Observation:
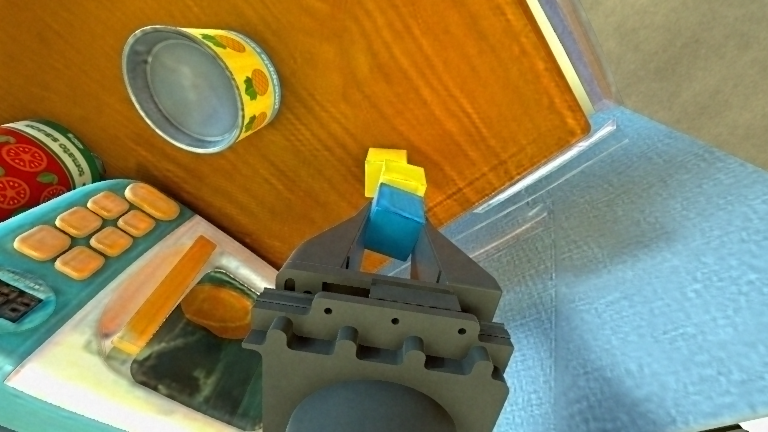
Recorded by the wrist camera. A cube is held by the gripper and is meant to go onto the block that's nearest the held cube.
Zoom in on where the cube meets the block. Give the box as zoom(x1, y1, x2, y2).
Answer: zoom(340, 130, 460, 250)
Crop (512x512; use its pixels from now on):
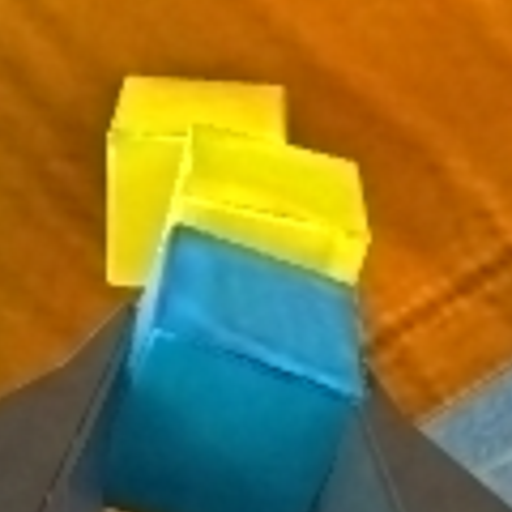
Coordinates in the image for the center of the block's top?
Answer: (248, 307)
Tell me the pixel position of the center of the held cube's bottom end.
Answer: (230, 334)
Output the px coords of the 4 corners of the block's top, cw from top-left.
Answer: (174, 191), (372, 236), (315, 411), (133, 372)
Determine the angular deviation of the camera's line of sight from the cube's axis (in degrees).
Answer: 31
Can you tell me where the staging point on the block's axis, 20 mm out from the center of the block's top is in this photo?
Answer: (244, 379)
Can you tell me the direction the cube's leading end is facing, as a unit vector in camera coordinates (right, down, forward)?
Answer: [0.07, -0.54, 0.84]
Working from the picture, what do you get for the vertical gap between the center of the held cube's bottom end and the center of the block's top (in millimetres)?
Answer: 3.2
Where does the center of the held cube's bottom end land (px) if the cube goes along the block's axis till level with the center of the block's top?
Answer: (231, 323)
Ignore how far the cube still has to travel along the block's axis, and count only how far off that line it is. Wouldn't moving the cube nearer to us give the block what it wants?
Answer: Yes
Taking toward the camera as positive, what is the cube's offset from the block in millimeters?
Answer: -2.9 mm
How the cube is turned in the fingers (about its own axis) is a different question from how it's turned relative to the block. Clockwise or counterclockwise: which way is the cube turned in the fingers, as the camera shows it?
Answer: clockwise
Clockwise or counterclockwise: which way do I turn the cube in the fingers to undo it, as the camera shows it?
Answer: counterclockwise
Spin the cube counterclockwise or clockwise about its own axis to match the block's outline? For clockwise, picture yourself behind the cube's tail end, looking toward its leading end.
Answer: Counterclockwise
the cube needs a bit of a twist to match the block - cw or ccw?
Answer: ccw
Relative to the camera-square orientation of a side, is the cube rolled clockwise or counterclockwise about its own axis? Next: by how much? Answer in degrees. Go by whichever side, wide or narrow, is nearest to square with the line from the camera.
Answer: 17 deg clockwise
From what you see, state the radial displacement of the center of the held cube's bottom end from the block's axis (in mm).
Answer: 3.8
